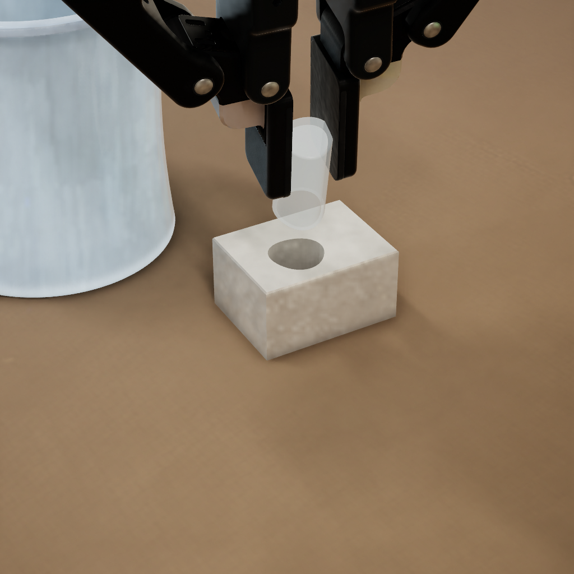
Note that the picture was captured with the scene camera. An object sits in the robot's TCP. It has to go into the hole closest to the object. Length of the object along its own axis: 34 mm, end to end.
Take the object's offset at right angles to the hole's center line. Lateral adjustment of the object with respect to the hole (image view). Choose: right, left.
Left
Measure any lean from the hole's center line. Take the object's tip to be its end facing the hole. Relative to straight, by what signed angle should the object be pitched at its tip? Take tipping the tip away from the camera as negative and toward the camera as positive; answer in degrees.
+23°
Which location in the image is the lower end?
(299, 208)
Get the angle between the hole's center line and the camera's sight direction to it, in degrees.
57°
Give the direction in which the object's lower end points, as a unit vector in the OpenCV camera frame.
[-0.06, 0.54, 0.84]
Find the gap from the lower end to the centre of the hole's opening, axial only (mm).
16.0 mm
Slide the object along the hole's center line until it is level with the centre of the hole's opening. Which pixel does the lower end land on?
(299, 253)
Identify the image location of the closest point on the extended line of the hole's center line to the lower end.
(297, 208)
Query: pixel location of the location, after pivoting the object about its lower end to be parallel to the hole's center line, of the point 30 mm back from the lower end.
(299, 118)
